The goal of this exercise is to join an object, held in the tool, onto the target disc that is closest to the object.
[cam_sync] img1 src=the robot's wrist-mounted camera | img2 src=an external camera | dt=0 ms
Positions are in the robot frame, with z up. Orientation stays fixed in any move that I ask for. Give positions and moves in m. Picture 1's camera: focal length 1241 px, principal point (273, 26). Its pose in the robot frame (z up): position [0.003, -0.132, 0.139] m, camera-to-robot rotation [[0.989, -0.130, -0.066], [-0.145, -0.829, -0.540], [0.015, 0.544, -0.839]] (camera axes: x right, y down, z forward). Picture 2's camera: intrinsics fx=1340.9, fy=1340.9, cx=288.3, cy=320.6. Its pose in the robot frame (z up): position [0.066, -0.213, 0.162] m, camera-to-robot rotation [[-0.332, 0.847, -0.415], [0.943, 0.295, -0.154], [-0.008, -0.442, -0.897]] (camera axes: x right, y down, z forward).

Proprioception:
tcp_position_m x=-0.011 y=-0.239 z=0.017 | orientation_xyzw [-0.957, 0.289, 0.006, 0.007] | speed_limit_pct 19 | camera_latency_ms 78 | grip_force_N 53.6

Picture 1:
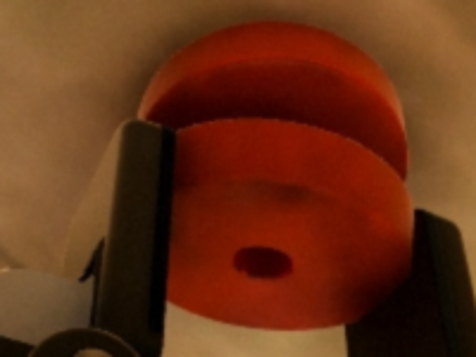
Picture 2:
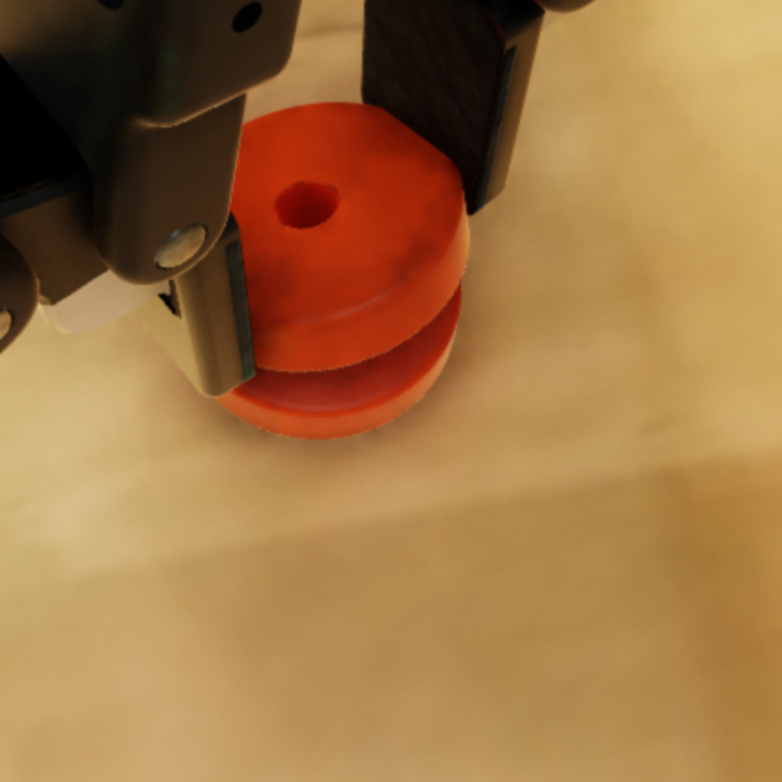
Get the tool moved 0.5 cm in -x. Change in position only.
x=-0.005 y=0.000 z=0.000
